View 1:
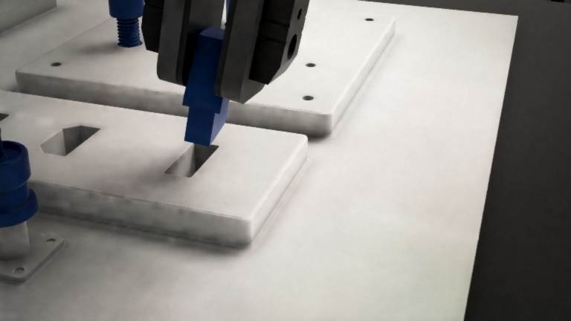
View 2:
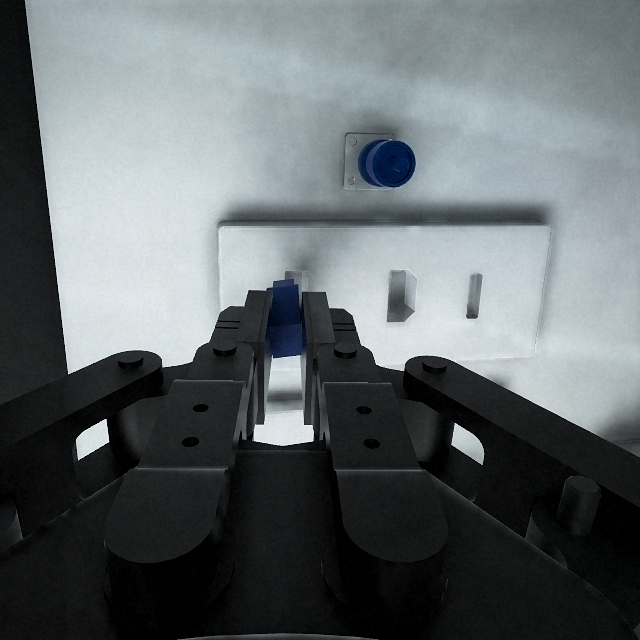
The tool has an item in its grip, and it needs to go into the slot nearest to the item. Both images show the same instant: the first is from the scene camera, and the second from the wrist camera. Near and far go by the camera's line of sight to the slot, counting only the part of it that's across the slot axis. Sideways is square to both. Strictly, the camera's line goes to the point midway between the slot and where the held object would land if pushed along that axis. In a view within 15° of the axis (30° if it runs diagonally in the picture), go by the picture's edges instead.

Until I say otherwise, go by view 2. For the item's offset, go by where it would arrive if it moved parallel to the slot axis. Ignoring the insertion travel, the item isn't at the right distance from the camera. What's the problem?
It's too close to the camera.
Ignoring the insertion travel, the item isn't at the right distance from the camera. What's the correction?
Move it farther from the camera.
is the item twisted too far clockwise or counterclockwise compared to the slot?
counterclockwise
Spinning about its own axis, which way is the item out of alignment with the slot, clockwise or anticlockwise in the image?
It's out anticlockwise.
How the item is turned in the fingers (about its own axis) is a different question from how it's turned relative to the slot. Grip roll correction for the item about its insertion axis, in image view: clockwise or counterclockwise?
clockwise
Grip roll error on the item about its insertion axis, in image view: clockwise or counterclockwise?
counterclockwise
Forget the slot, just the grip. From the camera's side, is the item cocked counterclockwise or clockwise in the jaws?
counterclockwise
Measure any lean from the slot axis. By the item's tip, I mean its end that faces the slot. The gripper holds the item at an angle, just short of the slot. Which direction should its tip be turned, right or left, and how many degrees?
Left, 11 degrees
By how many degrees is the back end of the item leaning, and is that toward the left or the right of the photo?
11°, toward the left.
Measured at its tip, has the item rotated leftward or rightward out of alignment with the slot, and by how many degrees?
Rightward, 11°
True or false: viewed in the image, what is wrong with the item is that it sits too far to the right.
False
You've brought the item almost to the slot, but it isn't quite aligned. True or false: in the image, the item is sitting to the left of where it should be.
True
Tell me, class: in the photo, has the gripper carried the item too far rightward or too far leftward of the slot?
It has carried it too far leftward.
